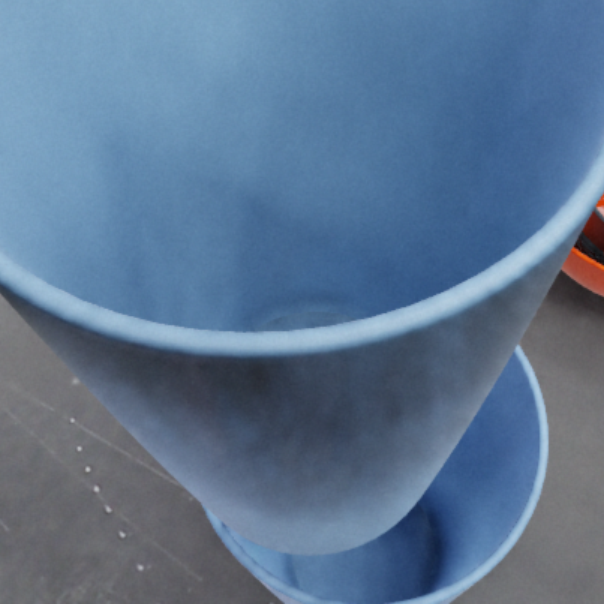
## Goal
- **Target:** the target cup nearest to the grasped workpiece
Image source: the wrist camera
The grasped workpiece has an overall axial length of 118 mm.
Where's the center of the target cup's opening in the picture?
(368, 417)

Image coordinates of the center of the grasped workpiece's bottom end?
(314, 421)

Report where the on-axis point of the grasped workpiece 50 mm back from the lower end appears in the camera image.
(303, 312)

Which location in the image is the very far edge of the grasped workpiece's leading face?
(314, 307)

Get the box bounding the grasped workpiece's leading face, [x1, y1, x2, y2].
[185, 307, 441, 556]

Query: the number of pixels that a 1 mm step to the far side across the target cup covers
4.0

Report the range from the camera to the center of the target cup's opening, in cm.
22.0 cm

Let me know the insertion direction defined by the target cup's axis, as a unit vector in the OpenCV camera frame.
[-0.01, 0.60, 0.80]

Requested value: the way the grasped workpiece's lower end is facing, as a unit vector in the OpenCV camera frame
[-0.01, 0.60, 0.80]

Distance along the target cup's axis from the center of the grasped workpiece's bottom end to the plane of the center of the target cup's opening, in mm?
19.5 mm

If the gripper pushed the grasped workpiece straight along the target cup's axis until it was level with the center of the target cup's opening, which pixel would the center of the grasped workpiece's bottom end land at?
(317, 452)

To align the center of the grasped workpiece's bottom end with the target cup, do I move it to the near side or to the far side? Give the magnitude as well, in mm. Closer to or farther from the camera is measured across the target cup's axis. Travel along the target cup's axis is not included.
far side, 8.0 mm

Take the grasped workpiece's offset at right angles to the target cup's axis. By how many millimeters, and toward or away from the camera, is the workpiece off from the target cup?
8.0 mm toward the camera.

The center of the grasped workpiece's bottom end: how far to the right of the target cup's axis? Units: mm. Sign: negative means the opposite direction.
-12.5

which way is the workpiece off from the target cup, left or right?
left
